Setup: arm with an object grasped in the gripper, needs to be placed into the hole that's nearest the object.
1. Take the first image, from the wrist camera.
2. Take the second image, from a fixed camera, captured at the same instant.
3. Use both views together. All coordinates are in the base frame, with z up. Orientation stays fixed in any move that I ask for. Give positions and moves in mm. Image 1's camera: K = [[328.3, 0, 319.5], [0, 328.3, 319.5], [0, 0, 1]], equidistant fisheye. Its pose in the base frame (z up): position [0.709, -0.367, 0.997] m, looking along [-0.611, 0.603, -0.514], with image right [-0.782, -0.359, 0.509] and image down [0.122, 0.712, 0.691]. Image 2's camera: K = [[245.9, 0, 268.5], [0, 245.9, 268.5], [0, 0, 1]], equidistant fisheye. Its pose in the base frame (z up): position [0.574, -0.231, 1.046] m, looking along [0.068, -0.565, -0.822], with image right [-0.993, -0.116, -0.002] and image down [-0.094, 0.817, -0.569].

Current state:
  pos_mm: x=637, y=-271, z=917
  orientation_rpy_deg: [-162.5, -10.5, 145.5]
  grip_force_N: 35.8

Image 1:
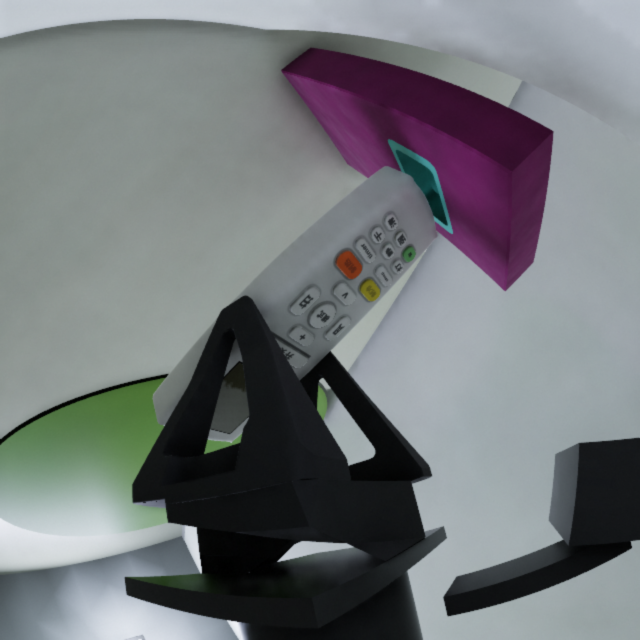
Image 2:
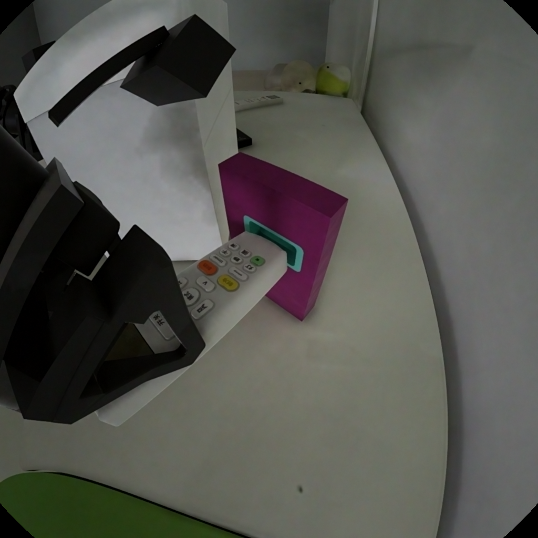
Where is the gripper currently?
x=637, y=-271, z=917
